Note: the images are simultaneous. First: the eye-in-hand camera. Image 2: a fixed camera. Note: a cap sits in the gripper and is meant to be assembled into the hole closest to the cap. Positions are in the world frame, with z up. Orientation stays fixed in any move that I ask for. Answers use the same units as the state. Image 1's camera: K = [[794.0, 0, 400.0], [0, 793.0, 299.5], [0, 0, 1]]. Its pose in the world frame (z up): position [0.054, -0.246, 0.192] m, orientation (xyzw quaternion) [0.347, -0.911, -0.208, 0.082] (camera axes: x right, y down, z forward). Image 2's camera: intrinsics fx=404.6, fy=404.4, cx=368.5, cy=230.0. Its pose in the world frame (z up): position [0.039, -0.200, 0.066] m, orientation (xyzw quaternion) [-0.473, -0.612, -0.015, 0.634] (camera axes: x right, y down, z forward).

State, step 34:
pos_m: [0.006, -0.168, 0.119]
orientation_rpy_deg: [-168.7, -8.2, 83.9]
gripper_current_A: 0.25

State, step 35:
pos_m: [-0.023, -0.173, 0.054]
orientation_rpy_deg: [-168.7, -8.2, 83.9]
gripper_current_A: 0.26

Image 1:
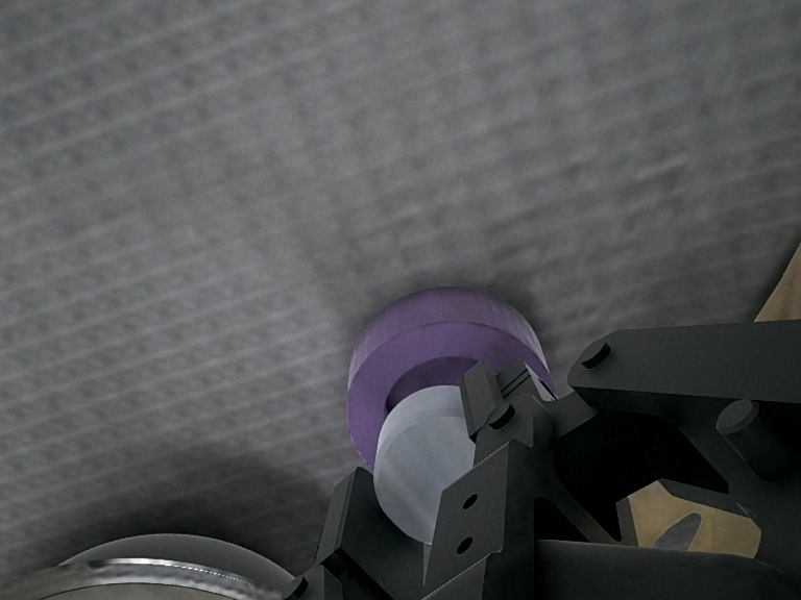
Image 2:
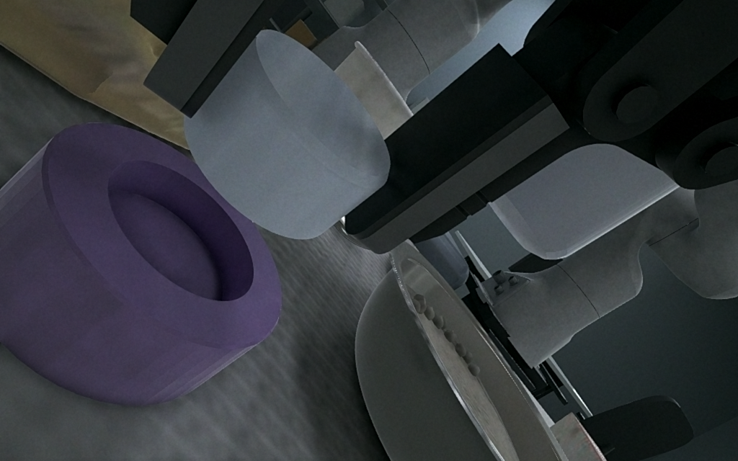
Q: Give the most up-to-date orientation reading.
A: [-168.7, -8.2, 83.9]
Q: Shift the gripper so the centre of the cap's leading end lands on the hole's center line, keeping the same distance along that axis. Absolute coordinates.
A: [-0.029, -0.170, 0.054]
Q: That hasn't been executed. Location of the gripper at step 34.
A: [0.006, -0.168, 0.119]
